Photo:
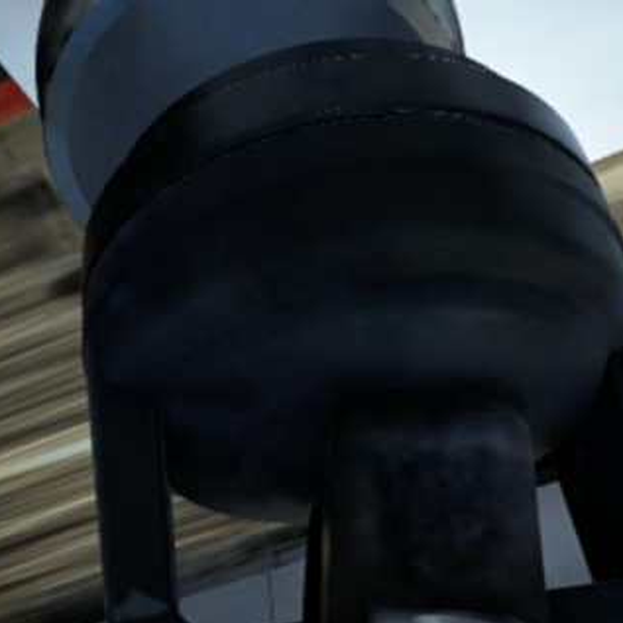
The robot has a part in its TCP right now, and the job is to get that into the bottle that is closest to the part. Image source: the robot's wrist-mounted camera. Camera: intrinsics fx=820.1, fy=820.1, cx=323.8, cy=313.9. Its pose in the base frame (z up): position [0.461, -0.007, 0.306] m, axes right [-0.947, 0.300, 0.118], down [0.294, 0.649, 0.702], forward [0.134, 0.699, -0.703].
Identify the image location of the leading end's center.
(334, 222)
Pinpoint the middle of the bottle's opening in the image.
(263, 152)
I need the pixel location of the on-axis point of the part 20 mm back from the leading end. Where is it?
(355, 325)
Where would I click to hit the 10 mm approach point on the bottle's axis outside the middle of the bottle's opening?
(267, 184)
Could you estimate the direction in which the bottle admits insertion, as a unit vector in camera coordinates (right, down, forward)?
[-0.12, -0.70, 0.70]
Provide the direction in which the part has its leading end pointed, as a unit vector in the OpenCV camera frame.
[-0.15, -0.81, 0.57]
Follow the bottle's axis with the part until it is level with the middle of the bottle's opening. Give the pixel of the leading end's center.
(315, 130)
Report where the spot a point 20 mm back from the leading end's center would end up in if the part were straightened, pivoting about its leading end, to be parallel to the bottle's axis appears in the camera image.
(351, 310)
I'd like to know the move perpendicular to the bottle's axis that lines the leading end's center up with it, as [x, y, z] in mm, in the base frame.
[10.5, 0.9, 0.0]
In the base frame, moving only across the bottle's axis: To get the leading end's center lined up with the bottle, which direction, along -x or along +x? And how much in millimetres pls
10 mm +x
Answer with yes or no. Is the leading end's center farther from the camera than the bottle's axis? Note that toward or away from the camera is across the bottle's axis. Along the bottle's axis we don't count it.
no
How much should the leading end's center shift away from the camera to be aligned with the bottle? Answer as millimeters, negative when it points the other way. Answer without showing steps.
3
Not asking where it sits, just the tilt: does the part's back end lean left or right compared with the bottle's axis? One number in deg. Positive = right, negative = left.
1
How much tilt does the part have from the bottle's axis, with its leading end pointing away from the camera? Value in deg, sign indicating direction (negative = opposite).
-10
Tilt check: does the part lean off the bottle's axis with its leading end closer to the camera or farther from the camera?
closer
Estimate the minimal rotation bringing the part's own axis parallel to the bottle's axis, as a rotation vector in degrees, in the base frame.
[10, -1, 0]
